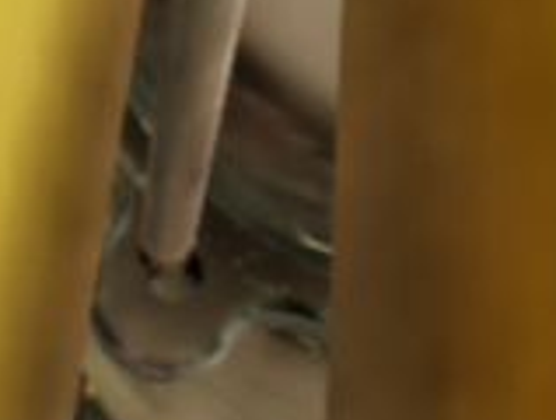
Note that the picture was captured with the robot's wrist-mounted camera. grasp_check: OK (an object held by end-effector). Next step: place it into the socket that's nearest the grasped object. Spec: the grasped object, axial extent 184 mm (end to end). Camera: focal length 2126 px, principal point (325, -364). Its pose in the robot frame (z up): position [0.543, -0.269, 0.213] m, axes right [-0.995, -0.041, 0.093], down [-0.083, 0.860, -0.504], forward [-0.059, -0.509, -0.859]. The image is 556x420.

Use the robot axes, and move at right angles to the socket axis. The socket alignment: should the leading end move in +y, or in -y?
-y
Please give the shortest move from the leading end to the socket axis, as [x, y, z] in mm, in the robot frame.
[-1.6, -1.8, 0.0]
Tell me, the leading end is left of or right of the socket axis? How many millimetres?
Left, 2 mm
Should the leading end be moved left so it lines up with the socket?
No
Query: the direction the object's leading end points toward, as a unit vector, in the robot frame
[0.01, -0.04, -1.00]
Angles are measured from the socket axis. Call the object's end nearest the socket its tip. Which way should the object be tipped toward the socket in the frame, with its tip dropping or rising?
dropping
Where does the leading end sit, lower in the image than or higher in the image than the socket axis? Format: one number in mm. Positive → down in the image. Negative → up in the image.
2
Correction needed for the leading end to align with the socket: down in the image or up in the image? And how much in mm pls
Up, 2 mm
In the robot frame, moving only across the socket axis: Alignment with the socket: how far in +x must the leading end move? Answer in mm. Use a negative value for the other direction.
-2
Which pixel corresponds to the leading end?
(164, 252)
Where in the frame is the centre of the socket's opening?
(175, 273)
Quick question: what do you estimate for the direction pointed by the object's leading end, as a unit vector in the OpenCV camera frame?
[-0.10, 0.47, 0.88]
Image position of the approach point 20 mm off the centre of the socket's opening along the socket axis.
(182, 225)
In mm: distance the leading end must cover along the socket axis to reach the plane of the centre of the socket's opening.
Unclear from nearly end-on: about 0 to 25 mm. A look from the side would settle it.
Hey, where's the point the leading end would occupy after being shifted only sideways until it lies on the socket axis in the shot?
(180, 236)
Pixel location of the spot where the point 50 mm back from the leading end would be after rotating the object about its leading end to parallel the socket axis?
(181, 96)
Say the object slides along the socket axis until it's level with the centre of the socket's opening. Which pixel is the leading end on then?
(160, 289)
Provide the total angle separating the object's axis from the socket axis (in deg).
3°
